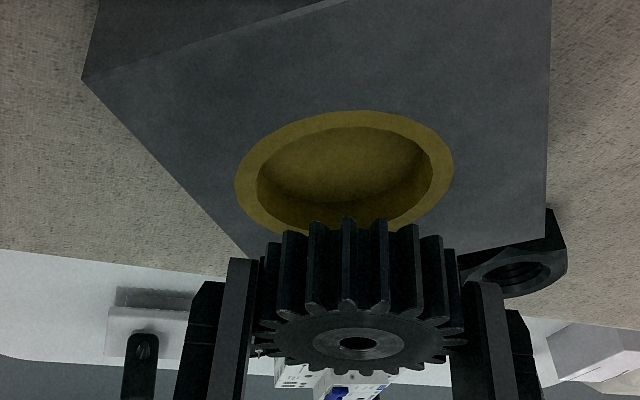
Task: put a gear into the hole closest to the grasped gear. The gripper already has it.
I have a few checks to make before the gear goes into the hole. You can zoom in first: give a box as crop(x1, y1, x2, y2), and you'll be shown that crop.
crop(150, 60, 490, 400)
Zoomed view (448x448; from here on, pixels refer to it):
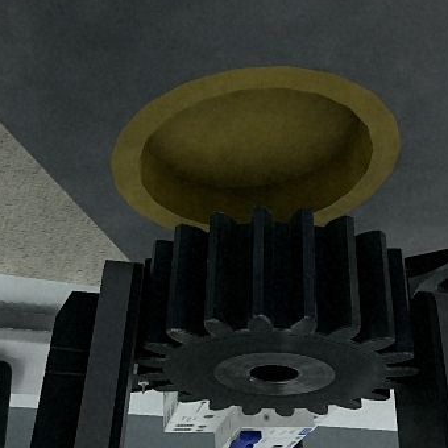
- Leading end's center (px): (274, 274)
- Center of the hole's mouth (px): (255, 166)
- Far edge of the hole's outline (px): (263, 226)
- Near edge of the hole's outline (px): (246, 89)

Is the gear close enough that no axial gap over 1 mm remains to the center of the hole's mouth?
No
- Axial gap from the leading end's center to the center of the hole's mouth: 27.6 mm
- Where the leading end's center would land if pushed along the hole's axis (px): (260, 160)
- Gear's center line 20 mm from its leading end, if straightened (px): (286, 374)

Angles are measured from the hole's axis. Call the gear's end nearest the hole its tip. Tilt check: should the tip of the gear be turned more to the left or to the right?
left

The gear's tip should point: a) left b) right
a

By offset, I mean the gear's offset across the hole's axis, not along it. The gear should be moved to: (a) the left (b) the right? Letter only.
a

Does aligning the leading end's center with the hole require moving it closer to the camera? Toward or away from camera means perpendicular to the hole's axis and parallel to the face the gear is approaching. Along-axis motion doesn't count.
No

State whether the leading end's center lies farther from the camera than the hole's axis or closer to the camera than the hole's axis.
Closer
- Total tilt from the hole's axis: 6°
